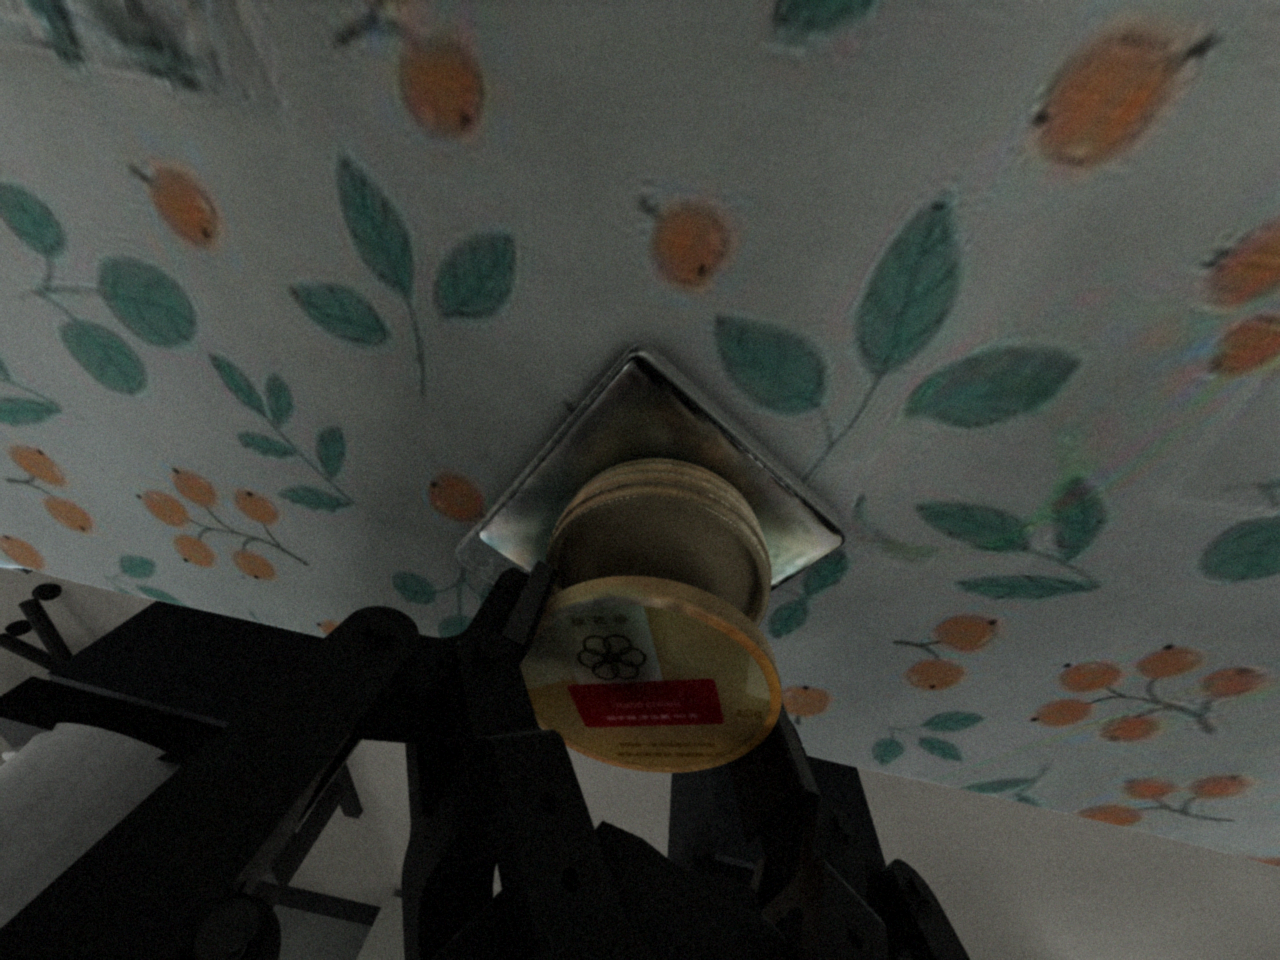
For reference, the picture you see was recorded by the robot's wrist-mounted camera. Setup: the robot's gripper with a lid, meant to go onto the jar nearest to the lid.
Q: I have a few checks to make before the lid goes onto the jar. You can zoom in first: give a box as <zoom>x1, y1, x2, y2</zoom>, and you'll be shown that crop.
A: <zoom>460, 430, 840, 810</zoom>
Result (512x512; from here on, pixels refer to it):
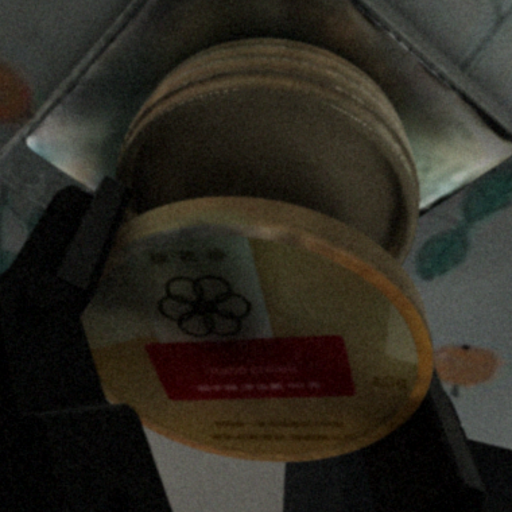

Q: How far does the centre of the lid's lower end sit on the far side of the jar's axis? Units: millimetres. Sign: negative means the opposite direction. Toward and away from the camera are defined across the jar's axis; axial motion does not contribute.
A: 12.5

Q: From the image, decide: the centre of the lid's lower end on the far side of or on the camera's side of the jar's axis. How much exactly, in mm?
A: far side, 12.5 mm

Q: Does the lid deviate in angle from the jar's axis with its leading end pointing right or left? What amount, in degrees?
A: 0°

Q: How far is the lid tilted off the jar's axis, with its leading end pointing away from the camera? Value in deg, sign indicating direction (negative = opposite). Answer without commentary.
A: 1
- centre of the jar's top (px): (261, 218)
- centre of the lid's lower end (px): (249, 329)
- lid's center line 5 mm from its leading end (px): (246, 350)
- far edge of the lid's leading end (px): (236, 428)
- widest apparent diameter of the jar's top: 306 px
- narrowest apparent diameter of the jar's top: 229 px
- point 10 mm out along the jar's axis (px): (257, 250)
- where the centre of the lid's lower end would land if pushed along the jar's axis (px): (258, 256)
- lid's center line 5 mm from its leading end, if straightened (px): (246, 350)
